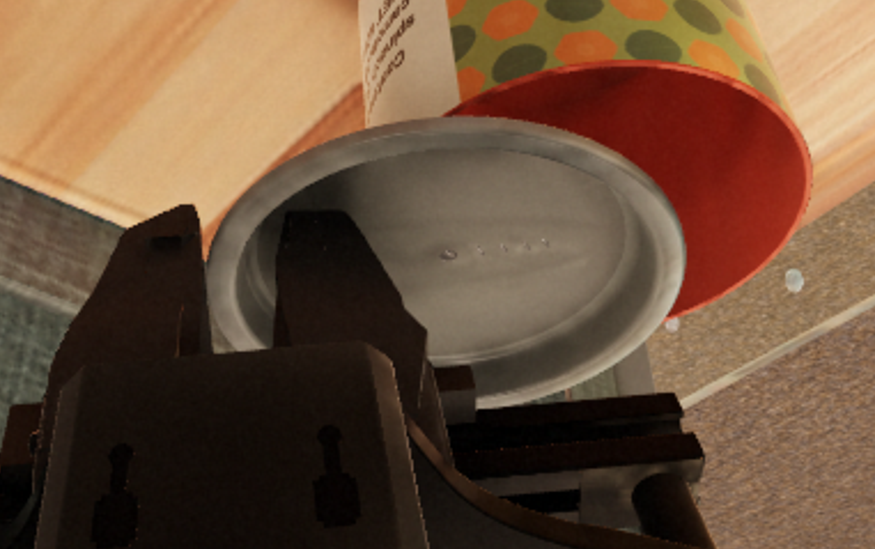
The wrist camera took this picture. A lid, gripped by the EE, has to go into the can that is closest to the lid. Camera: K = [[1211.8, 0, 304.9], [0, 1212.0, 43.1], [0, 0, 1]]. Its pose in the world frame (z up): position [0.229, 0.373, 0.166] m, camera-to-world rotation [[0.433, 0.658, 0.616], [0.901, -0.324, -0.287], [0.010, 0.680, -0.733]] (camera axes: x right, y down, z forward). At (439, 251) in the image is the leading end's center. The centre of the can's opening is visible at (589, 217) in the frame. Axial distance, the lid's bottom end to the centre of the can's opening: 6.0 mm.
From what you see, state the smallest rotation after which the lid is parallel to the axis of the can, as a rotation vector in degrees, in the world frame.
[0, 0, 0]
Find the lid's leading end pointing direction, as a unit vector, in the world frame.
[0.00, 0.01, -1.00]
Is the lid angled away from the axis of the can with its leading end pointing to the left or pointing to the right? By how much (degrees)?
right, 0.5°
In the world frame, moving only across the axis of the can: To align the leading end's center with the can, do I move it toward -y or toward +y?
+y
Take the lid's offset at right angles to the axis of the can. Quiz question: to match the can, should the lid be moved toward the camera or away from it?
Away from it
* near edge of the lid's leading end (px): (407, 120)
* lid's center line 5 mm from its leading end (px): (442, 280)
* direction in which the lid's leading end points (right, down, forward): [0.00, -0.68, 0.73]
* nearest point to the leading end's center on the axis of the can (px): (596, 250)
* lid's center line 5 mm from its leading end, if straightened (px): (443, 280)
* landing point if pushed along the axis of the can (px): (436, 218)
